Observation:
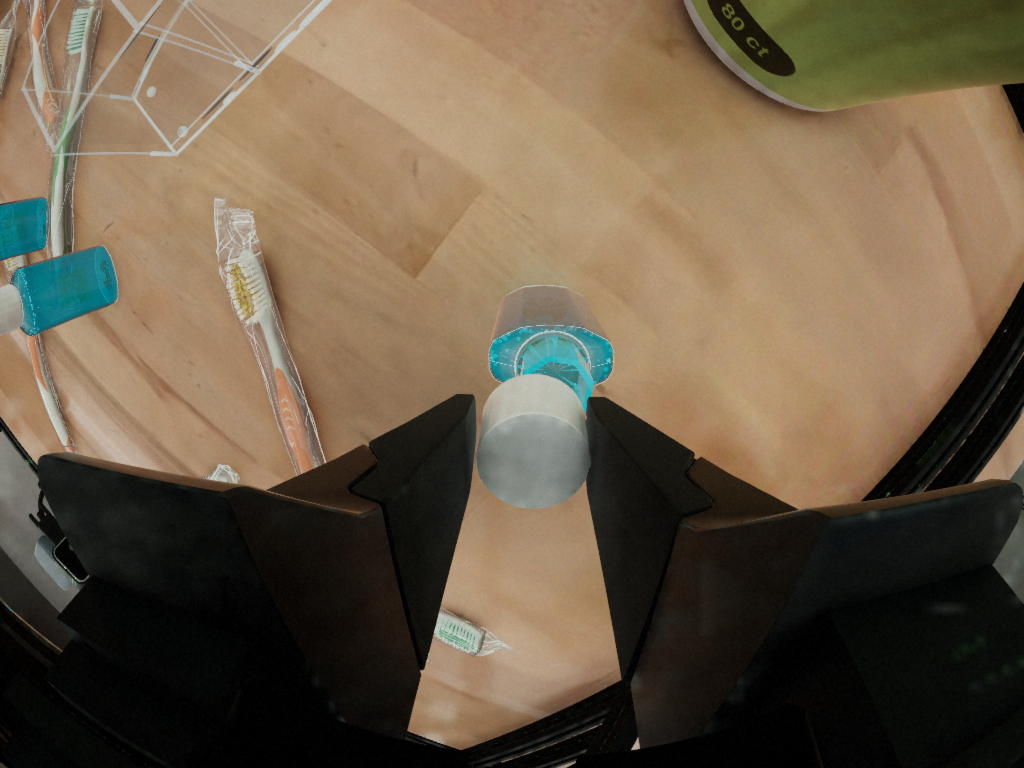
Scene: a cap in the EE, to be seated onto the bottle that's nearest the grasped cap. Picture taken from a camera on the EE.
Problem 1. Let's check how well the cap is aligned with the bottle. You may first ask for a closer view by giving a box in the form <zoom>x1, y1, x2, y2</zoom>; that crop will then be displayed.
<zoom>420, 280, 640, 500</zoom>
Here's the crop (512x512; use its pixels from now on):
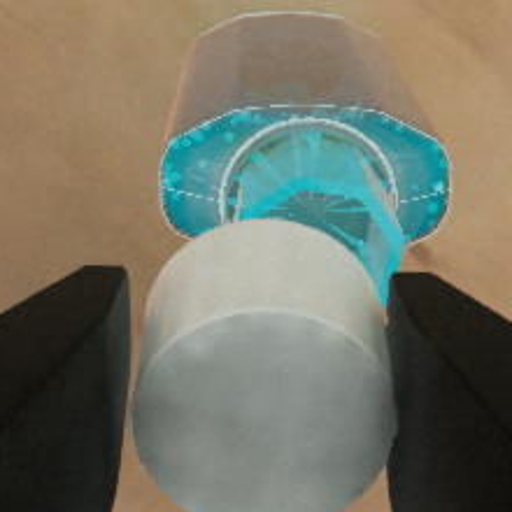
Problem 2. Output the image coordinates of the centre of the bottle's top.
(316, 258)
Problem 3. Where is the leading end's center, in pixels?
(263, 328)
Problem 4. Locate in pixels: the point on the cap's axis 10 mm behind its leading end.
(264, 380)
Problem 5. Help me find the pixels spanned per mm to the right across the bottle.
9.9
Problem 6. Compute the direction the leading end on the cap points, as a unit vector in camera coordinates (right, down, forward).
[0.04, -0.38, 0.92]
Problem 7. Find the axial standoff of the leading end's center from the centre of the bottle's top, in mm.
6.4
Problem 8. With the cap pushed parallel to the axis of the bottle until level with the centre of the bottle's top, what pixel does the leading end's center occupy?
(263, 299)
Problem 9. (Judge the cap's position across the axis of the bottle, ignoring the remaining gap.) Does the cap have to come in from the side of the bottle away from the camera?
Yes
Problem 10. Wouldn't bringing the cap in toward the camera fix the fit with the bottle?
Yes
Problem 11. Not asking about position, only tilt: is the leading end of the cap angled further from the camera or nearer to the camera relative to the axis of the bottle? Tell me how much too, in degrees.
0 degrees
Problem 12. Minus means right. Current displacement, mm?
5.7 mm
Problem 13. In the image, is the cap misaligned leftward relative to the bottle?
Yes
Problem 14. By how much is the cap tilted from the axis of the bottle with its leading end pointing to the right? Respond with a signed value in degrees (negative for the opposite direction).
0
